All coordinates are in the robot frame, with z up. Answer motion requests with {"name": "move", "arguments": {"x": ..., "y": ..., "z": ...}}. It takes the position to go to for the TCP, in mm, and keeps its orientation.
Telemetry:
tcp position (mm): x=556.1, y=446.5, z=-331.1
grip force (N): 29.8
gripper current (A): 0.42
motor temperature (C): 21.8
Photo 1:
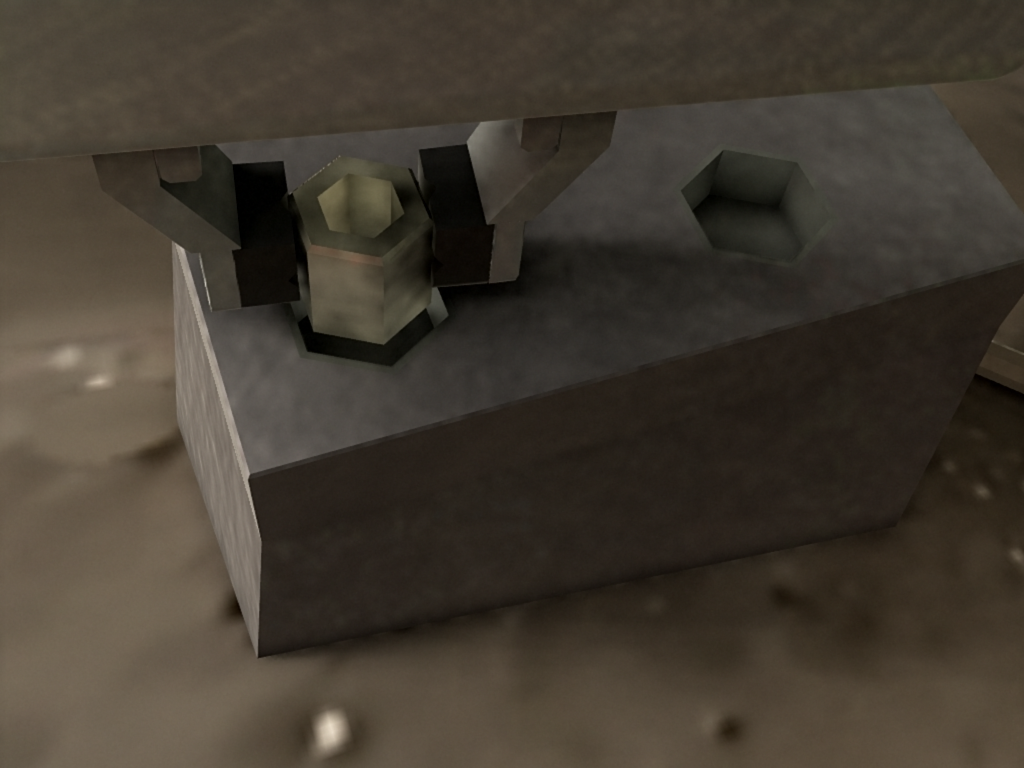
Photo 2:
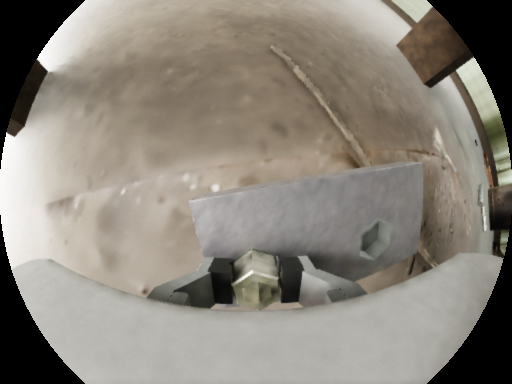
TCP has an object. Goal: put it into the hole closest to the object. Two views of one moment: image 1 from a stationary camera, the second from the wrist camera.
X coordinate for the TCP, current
556.1
